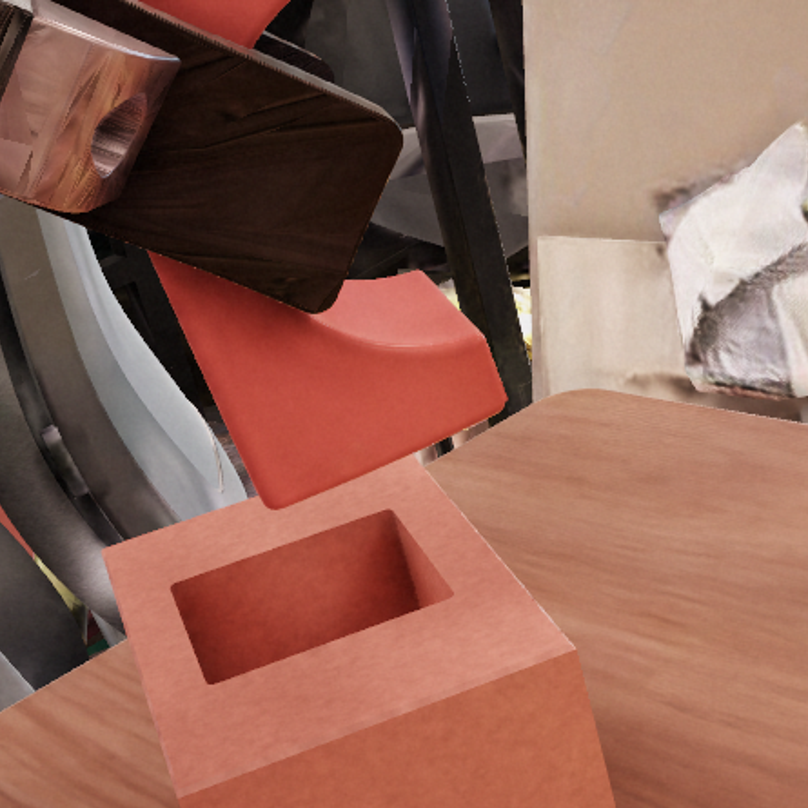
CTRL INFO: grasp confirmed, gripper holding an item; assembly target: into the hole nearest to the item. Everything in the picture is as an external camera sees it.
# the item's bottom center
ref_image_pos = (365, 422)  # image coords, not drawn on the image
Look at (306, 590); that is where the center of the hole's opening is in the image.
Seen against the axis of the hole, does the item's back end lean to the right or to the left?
Left

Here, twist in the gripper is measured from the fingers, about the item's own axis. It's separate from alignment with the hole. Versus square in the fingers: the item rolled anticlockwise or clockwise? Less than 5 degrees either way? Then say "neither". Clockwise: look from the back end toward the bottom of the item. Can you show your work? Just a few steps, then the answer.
Across its bottom, its midline runs from (249, 473) to (479, 373)
Square in the fingers, that would run from (249, 473) to (479, 373)
So it's rolled about 0°
So: neither

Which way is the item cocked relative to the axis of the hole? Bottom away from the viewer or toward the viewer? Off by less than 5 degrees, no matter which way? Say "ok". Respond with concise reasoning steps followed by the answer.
If it were straight, the item would be seen about 69° from end-on
It's seen about 68° from end-on
Its back end leans 69 - 68 = 1° toward the viewer, so its bottom points away from the viewer
So: ok

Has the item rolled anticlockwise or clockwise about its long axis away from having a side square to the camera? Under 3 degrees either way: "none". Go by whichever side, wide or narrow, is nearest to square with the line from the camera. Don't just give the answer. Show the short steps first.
Across its bottom, its midline runs from (249, 473) to (479, 373)
Square to the camera, that would run from (248, 470) to (481, 375)
So it's rolled about 4° anticlockwise
So: Anticlockwise

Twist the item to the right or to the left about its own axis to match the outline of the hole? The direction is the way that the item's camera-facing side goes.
Right

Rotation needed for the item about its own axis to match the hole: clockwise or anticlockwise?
Anticlockwise

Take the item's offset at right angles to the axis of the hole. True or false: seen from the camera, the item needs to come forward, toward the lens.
False
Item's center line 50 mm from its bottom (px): (192, 4)
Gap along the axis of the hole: 26.2 mm
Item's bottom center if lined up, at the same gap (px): (247, 406)
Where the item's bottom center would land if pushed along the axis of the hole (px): (421, 617)
